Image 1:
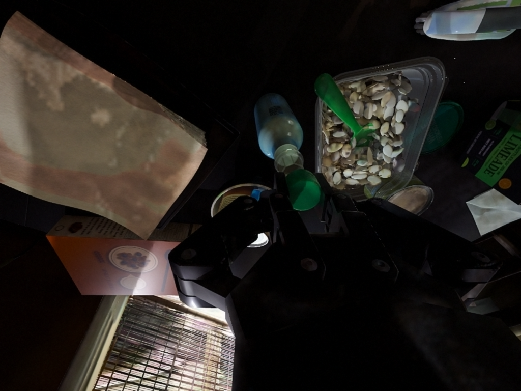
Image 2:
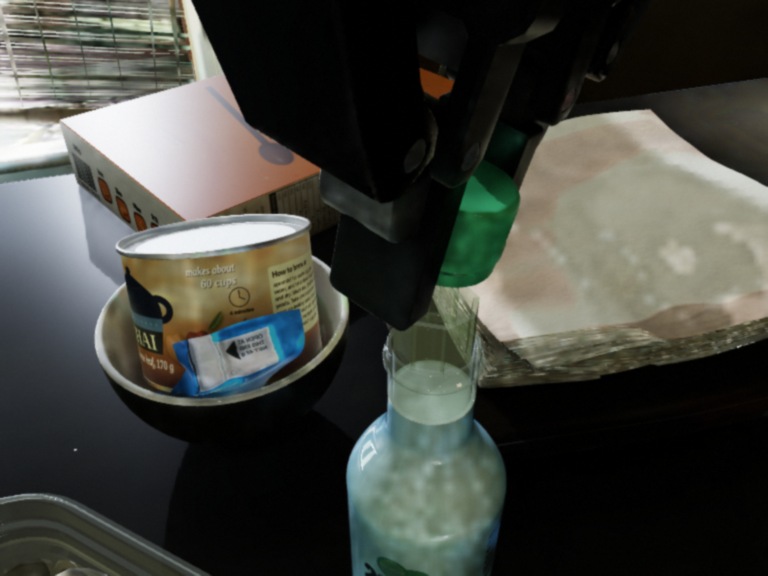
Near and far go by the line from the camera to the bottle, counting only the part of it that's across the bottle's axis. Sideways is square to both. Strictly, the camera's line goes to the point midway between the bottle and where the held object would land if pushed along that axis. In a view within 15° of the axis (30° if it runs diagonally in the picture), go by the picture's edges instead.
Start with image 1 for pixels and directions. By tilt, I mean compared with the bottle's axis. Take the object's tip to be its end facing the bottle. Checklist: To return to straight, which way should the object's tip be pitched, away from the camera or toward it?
The tip should be pitched 12° toward the camera.
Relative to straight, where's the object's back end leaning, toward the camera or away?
It's leaning toward the camera.
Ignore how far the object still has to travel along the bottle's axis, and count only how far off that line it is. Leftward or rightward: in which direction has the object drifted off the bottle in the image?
Rightward
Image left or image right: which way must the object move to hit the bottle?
Image left
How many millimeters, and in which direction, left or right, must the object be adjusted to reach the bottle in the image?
2.2 mm, left
